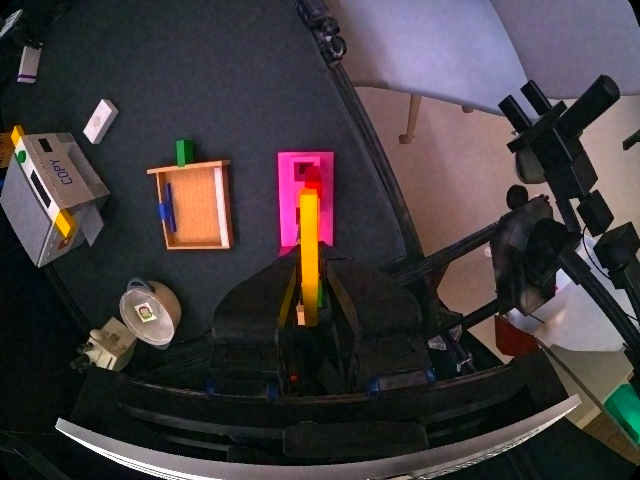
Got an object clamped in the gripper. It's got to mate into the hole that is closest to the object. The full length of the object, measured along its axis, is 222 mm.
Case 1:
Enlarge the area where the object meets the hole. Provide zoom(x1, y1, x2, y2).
zoom(260, 140, 360, 240)
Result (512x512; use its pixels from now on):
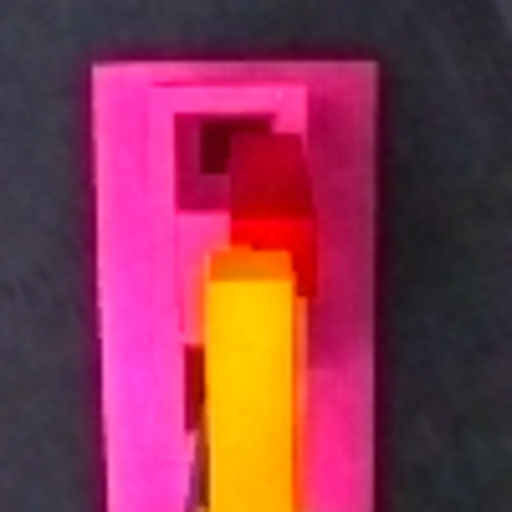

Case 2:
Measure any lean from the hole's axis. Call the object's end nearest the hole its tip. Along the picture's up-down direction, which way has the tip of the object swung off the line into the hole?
Upward

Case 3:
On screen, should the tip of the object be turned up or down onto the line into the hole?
down

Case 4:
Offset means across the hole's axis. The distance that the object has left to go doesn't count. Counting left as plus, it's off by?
-8 mm

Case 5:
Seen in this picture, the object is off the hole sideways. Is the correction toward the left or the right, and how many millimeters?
Toward the left, 8 mm

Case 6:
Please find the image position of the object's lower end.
(265,168)

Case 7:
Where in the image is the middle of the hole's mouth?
(227,163)

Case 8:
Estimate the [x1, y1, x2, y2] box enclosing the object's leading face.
[230, 134, 301, 202]

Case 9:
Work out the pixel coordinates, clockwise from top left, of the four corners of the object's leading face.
(230,134), (301,134), (300,201), (231,202)

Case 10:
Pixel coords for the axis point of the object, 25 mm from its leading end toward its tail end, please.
(268,201)

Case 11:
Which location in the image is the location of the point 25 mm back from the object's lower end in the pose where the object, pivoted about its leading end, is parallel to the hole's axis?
(266,178)
